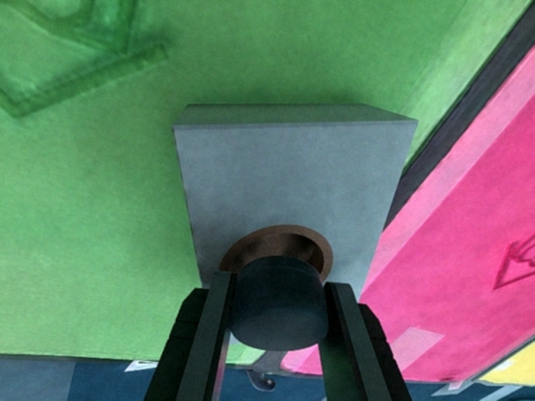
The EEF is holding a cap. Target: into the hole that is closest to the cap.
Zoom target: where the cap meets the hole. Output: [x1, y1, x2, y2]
[200, 210, 360, 370]
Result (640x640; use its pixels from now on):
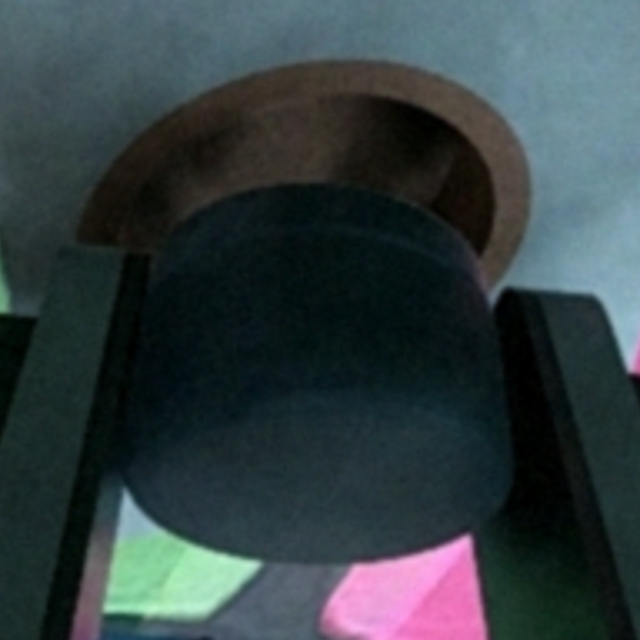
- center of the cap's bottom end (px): (314, 283)
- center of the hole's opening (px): (310, 246)
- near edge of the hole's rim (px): (272, 101)
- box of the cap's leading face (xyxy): [147, 177, 482, 368]
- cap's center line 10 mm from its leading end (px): (316, 395)
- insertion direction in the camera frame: [-0.17, -0.50, 0.85]
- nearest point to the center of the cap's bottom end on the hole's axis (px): (319, 279)
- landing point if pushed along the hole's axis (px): (305, 249)

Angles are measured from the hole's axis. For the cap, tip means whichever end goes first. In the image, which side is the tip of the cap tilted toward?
Right

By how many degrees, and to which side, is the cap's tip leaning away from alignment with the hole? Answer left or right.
12 degrees, right

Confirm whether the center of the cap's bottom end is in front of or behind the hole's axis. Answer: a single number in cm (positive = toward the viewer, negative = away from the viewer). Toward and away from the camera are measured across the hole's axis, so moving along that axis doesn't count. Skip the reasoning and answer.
-0.03

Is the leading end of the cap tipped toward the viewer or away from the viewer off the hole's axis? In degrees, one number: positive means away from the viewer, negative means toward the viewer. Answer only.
-6

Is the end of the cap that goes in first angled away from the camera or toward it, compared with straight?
toward
